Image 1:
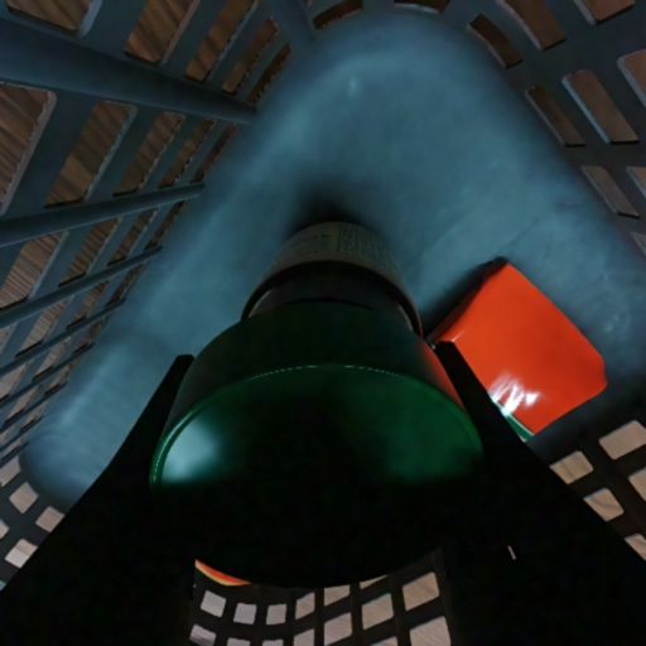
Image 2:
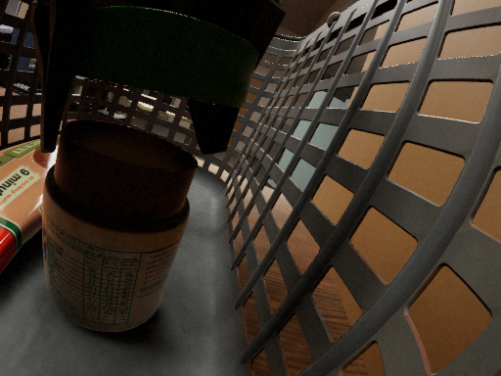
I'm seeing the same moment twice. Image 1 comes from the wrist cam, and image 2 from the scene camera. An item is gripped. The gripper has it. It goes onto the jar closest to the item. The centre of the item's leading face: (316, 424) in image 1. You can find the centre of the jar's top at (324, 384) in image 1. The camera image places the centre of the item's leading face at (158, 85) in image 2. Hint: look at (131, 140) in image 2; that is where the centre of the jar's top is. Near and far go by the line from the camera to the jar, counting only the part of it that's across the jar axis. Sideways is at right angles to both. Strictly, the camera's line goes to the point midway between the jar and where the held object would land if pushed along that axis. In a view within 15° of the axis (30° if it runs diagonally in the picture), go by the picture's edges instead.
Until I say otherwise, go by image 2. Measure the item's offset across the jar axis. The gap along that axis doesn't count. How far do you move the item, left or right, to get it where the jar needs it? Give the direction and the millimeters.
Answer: 3 mm left
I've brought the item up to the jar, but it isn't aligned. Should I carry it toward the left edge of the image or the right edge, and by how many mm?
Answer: The left edge, 3 mm
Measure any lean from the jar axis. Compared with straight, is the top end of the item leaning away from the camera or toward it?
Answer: Toward
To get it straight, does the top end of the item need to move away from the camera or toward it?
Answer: Away
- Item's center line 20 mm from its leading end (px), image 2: (173, 34)
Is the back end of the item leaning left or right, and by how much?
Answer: Left, 7°
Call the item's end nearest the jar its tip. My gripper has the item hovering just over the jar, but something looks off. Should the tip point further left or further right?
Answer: Further left.
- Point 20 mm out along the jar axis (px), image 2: (147, 93)
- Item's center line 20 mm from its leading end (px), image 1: (321, 496)
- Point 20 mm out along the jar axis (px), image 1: (319, 431)
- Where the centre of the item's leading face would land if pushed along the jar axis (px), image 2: (137, 146)
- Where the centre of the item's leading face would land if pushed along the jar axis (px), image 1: (323, 367)
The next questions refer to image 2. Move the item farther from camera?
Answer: Yes
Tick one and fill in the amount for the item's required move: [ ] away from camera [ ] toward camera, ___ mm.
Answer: Away from camera, 6 mm
